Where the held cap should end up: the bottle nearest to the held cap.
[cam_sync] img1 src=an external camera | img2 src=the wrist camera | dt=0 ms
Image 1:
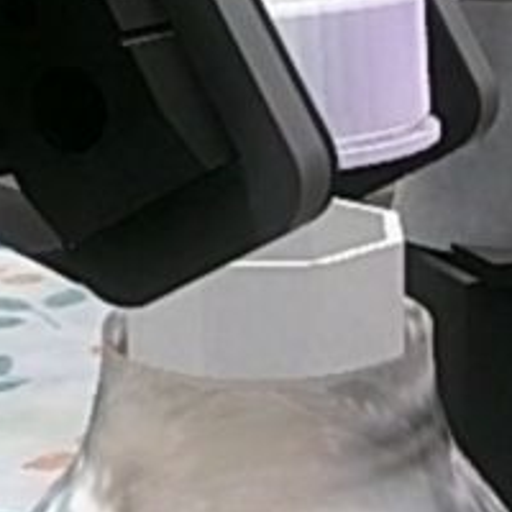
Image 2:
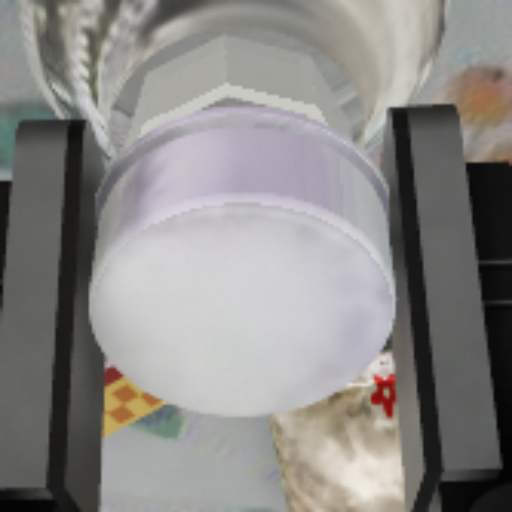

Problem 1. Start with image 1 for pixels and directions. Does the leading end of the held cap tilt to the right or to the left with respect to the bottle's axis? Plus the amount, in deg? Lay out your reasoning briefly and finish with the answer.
Leading end at [261, 149]
10 mm back along its center line: [252, 36]
If it were straight, that would be at [260, 36]
The difference has a component of 7.5 px to the left
At about 11.47 px/mm, that's 7.5 / 11.47 = 0.7 mm
Its back end leans asin(0.7 / 10) = 4° that way, so its leading end points to the right
Final answer: right, 4°
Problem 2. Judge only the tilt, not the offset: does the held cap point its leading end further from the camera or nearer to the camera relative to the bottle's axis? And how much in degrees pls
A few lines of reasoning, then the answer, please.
Leading end at [261, 149]
10 mm back along its center line: [252, 36]
If it were straight, that would be at [260, 36]
The difference has a component of 0.9 px further from the camera
At about 1.57 px/mm, that's 0.9 / 1.57 = 0.6 mm
Its back end leans asin(0.6 / 10) = 3° that way, so its leading end points nearer to the camera
Final answer: nearer, 3°
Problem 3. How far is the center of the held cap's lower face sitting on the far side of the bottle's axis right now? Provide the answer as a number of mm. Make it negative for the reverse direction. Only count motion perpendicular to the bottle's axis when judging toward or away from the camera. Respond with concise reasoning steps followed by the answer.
Image 1: leading end at [261, 149], bottle at [265, 226]
Image 2: leading end at [243, 225], bottle at [239, 185]
Let g be the gap along the axis, d the offset away from image 1's camera, and s the offset to the right in image 1
s ≈ -0.2 mm
In image 1 it looks 6.8 mm out along the axis: 0.97 g + 0.25 d = 6.8
In image 2 it looks 0.4 mm across the axis (right is positive): -0.88 d - 0.48 s = 0.4
Solving: g = 7.1 mm, d = -0.3 mm
Final answer: -0.3
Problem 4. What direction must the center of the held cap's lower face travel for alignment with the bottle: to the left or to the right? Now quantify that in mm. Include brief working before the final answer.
Leading end at [261, 149], bottle at [265, 226]
Gap along the axis ≈ 7.1 mm
Pushed straight on, it lands at [263, 227]
Its miss has a component of 2.2 px to the left
Scale that way ≈ 11.26 px/mm
Offset = 2.2 / 11.26 = 0.2 mm
Final answer: right, 0.2 mm
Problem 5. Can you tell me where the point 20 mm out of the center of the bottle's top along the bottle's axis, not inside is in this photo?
[262, 3]
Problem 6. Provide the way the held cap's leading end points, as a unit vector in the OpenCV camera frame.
[0.08, 0.99, 0.11]
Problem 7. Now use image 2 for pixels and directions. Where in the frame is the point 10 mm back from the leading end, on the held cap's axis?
[243, 292]
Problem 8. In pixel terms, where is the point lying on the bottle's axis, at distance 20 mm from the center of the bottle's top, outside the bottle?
[242, 304]
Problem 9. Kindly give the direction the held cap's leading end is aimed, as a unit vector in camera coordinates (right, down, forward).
[-0.03, -0.60, 0.80]
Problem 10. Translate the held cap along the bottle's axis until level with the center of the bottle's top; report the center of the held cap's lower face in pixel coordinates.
[242, 186]
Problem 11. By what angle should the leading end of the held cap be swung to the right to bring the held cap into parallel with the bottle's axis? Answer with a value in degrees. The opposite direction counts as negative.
-1
